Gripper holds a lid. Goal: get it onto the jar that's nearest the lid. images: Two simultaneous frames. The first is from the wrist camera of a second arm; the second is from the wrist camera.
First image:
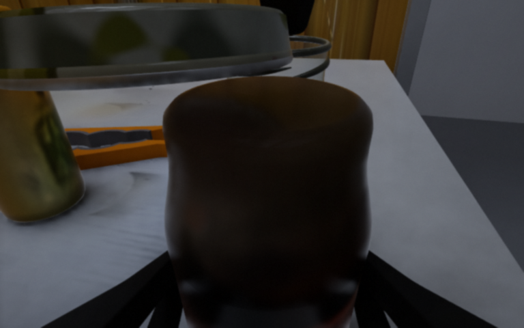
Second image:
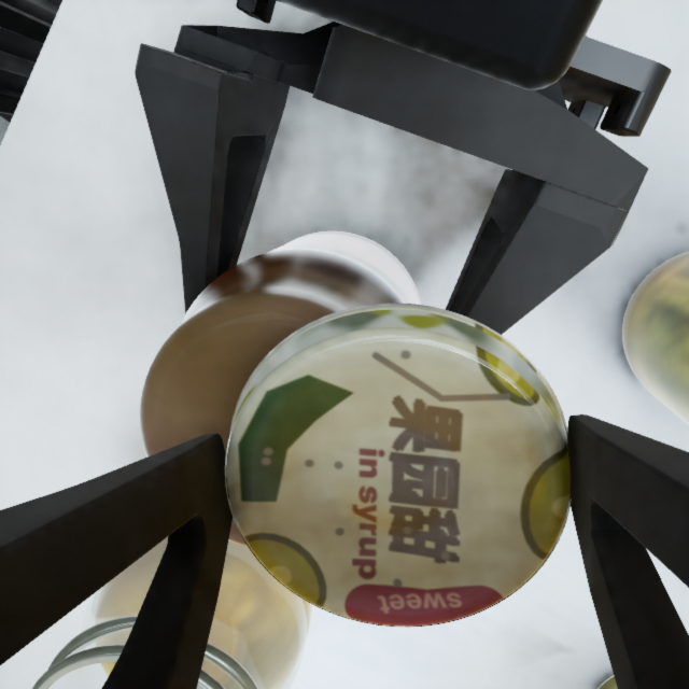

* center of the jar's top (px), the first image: (266, 96)
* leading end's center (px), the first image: (158, 68)
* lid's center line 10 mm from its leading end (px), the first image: (149, 17)
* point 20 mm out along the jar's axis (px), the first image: (266, 8)
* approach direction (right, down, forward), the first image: [0.02, 0.86, 0.50]
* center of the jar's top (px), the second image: (266, 435)
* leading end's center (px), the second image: (395, 462)
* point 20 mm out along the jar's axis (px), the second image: (240, 480)
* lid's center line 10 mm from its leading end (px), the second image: (393, 494)
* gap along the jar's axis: 9 mm
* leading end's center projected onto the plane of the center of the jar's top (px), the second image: (396, 442)
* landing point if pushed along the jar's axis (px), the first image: (166, 107)

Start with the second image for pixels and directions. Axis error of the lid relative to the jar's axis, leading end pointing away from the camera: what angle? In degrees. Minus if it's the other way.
-7

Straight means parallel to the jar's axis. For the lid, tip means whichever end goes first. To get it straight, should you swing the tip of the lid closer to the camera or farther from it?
farther

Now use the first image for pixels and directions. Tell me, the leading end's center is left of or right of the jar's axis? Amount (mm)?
left, 25 mm

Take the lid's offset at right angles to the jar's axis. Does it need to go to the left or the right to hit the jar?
right
